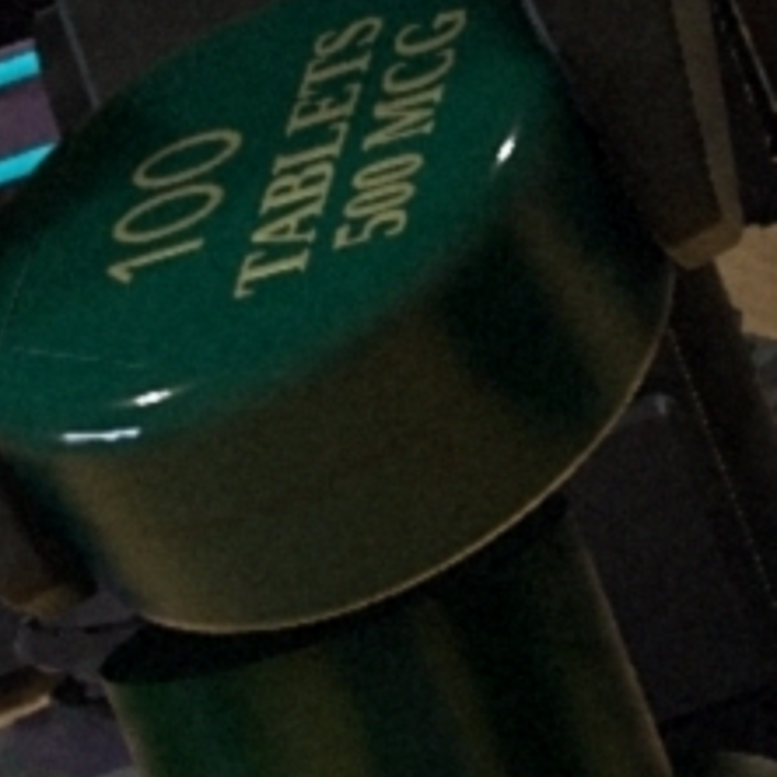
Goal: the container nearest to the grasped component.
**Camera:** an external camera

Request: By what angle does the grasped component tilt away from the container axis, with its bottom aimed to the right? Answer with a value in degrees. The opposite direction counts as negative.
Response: 11
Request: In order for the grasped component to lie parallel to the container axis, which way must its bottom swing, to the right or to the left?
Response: left
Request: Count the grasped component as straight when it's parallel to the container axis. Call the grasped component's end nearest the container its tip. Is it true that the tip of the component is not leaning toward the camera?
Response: Yes
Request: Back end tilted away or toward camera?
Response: toward
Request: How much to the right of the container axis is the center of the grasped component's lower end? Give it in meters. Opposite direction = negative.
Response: 0.0065
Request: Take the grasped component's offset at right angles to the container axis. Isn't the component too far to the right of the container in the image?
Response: Yes
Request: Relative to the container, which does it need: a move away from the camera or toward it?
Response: away
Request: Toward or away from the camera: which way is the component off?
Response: Toward the camera
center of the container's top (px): (330, 586)
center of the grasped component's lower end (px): (373, 398)
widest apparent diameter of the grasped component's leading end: 666 px
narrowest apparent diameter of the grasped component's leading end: 352 px
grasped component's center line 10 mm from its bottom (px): (292, 280)
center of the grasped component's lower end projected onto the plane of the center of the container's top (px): (442, 577)
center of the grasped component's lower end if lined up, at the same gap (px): (263, 414)
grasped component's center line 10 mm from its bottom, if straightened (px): (313, 245)
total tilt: 26 deg
